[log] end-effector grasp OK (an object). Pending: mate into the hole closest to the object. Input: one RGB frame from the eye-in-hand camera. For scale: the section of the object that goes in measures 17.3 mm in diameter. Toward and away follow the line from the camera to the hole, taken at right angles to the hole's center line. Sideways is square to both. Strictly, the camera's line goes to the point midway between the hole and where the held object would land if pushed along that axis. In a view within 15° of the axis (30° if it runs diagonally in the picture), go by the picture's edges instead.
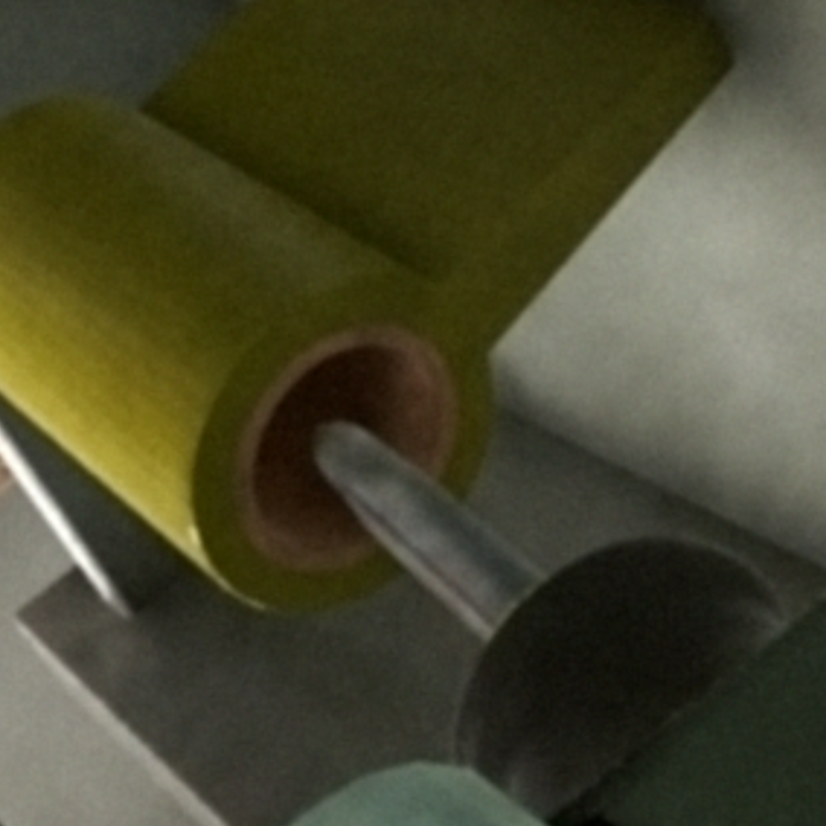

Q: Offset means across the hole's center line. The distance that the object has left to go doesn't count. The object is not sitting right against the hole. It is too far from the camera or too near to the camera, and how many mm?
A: Too near to the camera, by 11.7 mm.

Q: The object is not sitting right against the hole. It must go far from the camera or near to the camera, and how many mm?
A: Far from the camera, by 11.7 mm.

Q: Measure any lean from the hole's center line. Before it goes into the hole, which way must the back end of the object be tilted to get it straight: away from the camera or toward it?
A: The back end must be tilted 5° away from the camera.

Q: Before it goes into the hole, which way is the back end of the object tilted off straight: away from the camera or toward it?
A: The back end is tilted 5° toward the camera.

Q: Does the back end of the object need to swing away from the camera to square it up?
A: Yes

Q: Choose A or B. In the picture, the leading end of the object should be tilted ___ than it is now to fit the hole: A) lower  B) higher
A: A
